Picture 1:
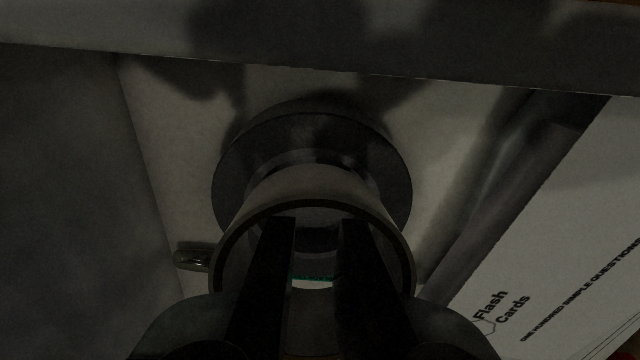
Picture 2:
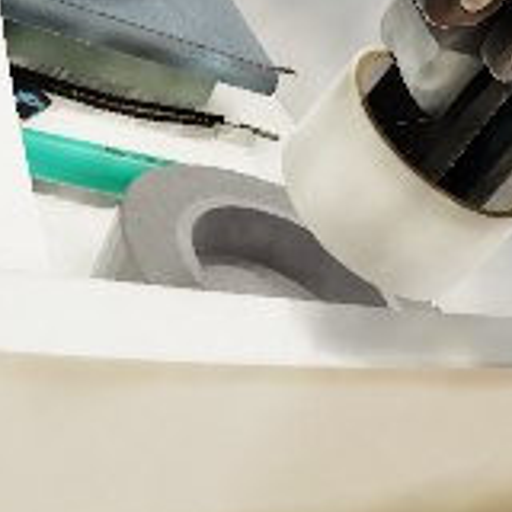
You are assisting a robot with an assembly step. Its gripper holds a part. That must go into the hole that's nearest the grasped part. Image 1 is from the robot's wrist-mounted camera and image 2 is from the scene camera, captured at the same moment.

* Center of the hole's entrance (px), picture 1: (312, 210)
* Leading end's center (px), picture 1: (313, 235)
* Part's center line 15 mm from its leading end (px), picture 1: (313, 266)
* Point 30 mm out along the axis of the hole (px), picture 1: (311, 270)
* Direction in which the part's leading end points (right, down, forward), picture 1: [-0.03, -0.31, 0.95]
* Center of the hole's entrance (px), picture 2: (294, 276)
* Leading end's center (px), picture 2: (375, 209)
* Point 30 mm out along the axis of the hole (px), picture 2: (358, 162)
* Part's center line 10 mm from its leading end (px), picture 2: (404, 176)
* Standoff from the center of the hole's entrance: 26.1 mm
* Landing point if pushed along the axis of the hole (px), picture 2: (317, 310)
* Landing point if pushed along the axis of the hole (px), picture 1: (314, 188)

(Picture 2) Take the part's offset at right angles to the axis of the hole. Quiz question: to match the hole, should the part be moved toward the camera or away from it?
Away from it

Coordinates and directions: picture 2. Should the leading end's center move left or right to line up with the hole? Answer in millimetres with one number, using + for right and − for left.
-7.7

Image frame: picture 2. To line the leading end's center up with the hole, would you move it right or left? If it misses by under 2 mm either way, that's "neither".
Left

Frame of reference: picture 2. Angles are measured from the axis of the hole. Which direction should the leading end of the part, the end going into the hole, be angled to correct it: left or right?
right

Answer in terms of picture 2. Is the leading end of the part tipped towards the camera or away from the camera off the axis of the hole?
Away

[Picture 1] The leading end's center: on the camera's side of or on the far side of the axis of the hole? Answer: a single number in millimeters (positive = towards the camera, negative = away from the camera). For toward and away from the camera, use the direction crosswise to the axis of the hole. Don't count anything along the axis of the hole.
10.6

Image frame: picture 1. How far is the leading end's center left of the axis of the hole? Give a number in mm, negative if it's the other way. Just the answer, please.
-0.4
